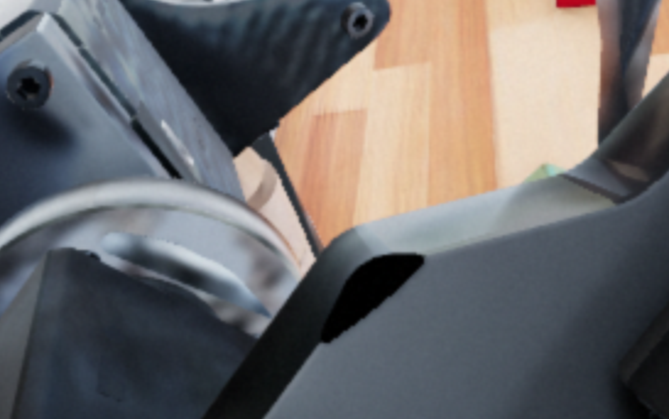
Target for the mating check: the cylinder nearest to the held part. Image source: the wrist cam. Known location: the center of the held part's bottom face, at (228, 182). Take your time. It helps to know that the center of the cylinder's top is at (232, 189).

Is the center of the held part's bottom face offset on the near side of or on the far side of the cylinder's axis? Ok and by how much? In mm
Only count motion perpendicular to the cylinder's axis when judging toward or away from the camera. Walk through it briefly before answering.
Bottom at (228, 182), cylinder at (232, 189)
Gap along the axis ≈ 3.4 mm
Pushed straight on, it lands at (232, 189)
Its miss has a component of 0.3 px to the near side
Scale that way ≈ 2.15 px/mm
Offset = 0.3 / 2.15 = 0.1 mm
So: 0.1 mm to the near side
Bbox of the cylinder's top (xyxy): [190, 155, 277, 225]
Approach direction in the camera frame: [0.38, 0.71, 0.59]
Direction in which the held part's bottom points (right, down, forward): [0.49, 0.66, 0.57]
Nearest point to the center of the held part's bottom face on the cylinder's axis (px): (228, 181)
